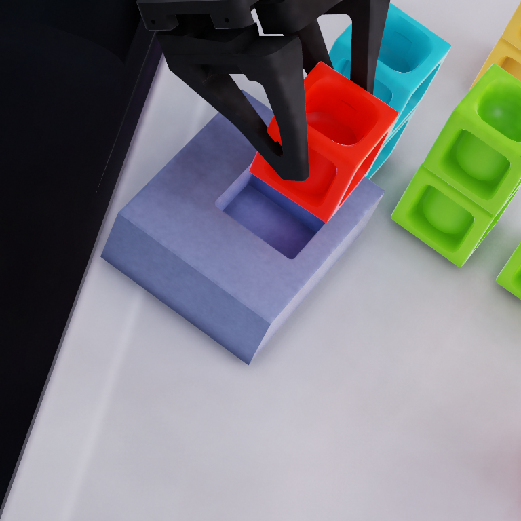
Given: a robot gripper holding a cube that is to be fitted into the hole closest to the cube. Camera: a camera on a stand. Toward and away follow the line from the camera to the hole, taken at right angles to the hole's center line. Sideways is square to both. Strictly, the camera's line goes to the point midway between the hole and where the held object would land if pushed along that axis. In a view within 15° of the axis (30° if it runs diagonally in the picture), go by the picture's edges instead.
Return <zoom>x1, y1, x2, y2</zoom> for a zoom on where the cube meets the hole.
<zoom>170, 50, 460, 340</zoom>
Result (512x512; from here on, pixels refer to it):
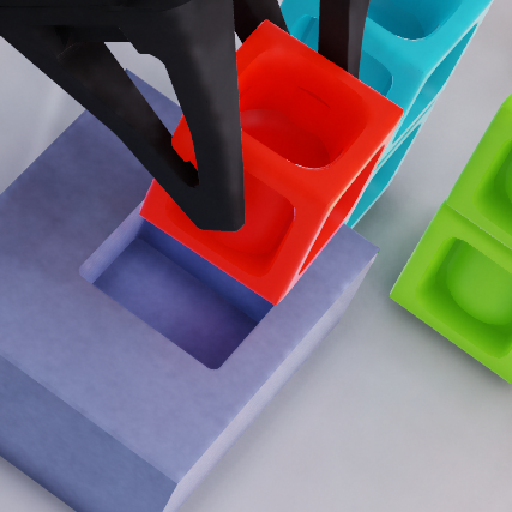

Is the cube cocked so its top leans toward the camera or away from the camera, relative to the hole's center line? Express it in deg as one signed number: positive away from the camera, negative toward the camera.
0

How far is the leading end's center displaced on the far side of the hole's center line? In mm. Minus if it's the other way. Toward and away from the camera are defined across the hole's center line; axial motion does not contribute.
6

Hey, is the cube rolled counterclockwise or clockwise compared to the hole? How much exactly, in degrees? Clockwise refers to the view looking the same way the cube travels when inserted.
counterclockwise, 2°

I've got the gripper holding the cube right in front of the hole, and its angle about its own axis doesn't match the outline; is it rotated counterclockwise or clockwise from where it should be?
It's rotated 2° counterclockwise from where it should be.

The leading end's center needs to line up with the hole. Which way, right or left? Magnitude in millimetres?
left, 6 mm

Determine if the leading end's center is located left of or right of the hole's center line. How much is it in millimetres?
right, 6 mm

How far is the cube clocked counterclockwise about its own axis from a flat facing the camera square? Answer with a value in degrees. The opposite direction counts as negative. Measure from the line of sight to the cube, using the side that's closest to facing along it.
-10

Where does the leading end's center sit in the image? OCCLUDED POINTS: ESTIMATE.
[245, 214]

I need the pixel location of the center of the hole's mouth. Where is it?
[189, 273]

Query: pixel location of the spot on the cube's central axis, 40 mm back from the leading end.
[291, 119]

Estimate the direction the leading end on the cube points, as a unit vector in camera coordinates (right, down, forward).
[-0.28, 0.57, 0.77]

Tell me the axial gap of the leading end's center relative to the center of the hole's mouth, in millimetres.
24 mm

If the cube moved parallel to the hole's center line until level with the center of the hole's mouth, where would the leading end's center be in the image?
[217, 268]

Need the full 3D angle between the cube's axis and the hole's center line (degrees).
1°
